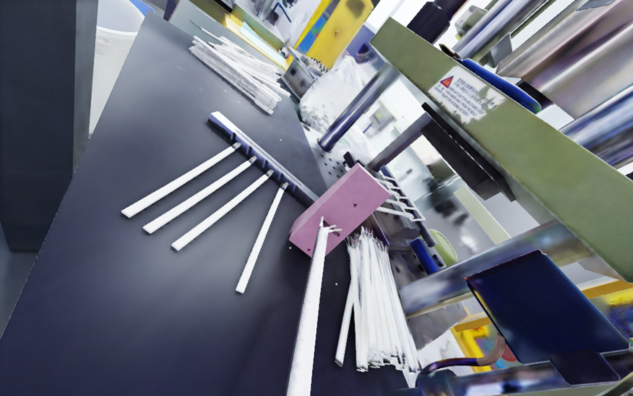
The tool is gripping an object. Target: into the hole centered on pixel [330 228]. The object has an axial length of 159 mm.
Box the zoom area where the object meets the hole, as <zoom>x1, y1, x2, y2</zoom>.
<zoom>260, 140, 410, 290</zoom>
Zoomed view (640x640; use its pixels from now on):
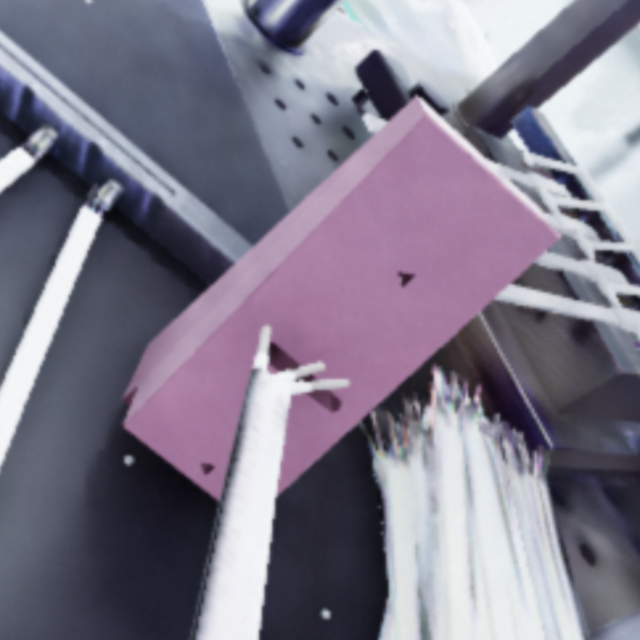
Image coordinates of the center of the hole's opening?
[301, 377]
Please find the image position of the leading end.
[306, 356]
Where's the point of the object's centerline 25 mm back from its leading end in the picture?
[302, 418]
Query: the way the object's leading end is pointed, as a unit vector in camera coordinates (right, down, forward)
[0.10, -0.36, 0.93]
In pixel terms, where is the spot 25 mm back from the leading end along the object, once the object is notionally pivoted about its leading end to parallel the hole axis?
[304, 415]
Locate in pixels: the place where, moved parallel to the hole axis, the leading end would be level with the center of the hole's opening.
[307, 316]
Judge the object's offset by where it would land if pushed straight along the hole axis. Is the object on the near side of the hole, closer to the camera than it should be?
Yes
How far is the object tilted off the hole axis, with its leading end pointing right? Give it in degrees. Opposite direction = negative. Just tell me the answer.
1.0
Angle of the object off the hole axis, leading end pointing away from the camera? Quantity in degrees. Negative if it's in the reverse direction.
-1.5
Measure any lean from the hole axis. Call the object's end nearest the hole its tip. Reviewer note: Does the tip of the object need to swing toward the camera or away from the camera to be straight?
The tip needs to swing 1.5° away from the camera.
